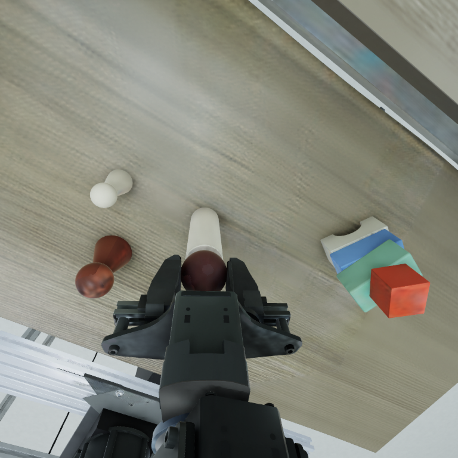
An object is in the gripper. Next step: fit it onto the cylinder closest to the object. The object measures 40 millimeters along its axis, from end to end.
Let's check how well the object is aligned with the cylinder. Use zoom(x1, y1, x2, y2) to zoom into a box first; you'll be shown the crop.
zoom(160, 210, 260, 310)
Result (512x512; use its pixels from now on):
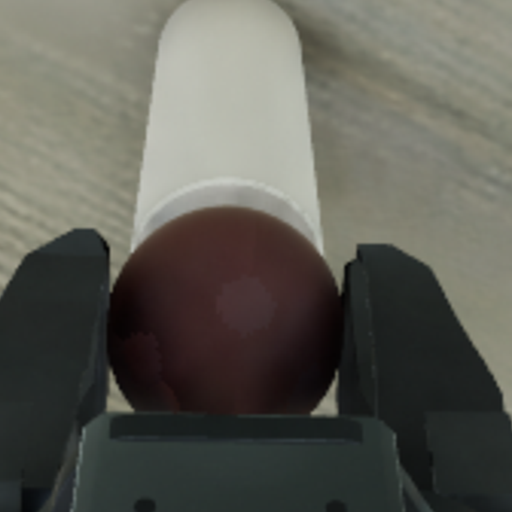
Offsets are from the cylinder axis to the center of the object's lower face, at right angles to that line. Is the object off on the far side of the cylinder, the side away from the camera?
No
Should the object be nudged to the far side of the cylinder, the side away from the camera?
Yes
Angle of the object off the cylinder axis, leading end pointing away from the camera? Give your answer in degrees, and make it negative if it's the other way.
1
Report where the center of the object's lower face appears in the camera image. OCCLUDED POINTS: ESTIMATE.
[226, 293]
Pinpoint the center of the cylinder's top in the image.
[227, 270]
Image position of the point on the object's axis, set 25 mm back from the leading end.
[224, 391]
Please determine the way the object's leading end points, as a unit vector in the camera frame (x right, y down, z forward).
[-0.07, -0.37, 0.93]
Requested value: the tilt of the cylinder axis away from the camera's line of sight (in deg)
29°
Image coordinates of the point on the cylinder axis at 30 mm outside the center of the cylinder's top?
[225, 383]
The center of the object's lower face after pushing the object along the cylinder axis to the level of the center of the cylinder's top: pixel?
[227, 251]
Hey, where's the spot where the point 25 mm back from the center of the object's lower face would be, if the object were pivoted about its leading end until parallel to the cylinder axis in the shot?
[225, 394]
